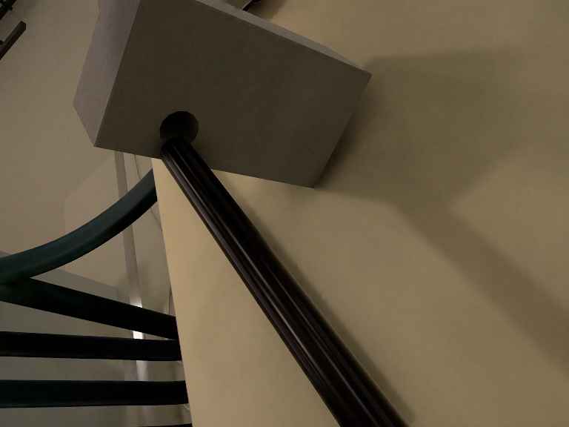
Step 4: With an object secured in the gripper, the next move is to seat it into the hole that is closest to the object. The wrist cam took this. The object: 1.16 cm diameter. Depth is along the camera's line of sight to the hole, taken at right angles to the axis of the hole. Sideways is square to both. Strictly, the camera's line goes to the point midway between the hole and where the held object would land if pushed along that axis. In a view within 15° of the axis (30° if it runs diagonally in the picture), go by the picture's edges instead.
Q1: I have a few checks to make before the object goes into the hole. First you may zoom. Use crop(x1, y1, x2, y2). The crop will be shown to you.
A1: crop(120, 70, 300, 250)
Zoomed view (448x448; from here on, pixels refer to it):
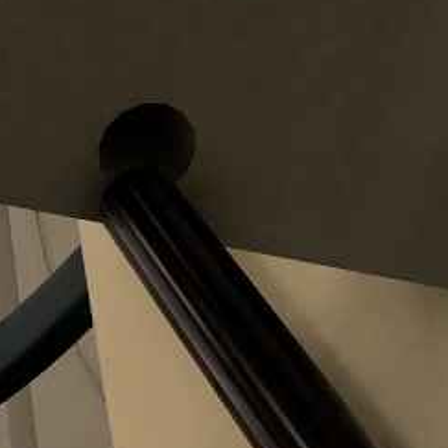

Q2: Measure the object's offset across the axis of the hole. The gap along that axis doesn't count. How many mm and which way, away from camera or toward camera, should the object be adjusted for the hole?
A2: 5.6 mm toward the camera.

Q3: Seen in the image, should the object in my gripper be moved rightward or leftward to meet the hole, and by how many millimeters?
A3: Rightward, 5.5 mm

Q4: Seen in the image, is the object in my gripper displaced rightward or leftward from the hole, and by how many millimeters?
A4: Leftward, 5.5 mm

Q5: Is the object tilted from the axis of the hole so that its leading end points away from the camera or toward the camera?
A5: Toward

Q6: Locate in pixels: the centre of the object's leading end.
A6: [138, 203]

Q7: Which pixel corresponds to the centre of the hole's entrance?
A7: [147, 149]

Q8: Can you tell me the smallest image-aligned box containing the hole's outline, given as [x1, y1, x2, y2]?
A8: [98, 103, 195, 194]

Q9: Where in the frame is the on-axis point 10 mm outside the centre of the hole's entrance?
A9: [173, 182]

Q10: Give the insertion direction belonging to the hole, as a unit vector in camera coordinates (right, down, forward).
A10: [-0.48, -0.55, 0.69]

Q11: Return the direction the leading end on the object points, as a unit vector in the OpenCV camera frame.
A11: [-0.50, -0.57, 0.65]

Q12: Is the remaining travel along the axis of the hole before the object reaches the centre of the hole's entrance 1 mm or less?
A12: Yes

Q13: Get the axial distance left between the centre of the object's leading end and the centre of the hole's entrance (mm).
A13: 0.9 mm

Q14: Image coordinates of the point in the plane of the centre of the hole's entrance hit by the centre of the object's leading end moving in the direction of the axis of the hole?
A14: [136, 201]

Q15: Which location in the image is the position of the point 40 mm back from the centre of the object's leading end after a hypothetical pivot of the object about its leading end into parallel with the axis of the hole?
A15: [252, 361]

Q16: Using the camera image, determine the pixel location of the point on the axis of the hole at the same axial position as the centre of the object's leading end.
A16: [150, 152]
